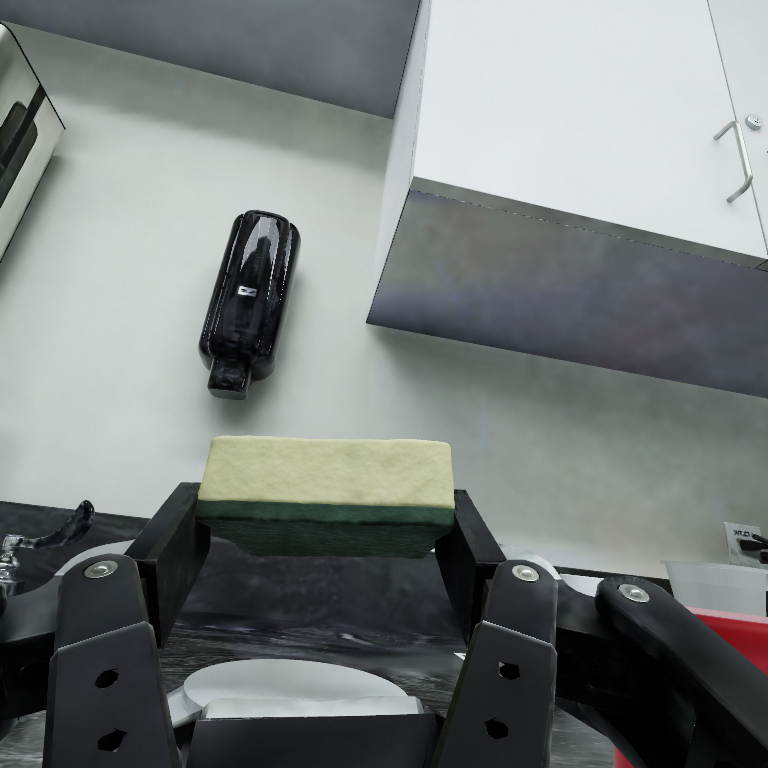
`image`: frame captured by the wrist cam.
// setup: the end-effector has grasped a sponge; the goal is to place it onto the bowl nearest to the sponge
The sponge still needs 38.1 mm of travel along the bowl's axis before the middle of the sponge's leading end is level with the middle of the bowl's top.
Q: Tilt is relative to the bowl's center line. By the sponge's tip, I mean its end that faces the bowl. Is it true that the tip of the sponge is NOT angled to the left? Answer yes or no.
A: yes

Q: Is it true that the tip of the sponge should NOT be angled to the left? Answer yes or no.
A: no

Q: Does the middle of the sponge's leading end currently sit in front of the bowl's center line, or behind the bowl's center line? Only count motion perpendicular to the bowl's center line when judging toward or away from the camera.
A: Behind

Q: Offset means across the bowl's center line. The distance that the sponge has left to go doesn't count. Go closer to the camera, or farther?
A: Closer.

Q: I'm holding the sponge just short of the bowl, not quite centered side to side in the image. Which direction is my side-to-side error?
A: Rightward.

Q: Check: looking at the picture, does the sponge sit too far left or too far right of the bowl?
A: Too far right

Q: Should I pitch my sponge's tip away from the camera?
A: Yes.

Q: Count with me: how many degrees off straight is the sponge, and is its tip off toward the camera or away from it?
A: 7 degrees, toward the camera.
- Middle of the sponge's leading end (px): [329, 546]
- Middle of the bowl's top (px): [300, 686]
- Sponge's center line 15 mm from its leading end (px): [332, 500]
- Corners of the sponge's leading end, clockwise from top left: [170, 522], [461, 530], [425, 561], [247, 556]
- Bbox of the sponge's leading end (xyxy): [170, 522, 461, 561]
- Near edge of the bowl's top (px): [292, 728]
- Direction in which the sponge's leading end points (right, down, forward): [-0.02, 0.89, -0.45]
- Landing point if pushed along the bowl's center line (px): [310, 683]
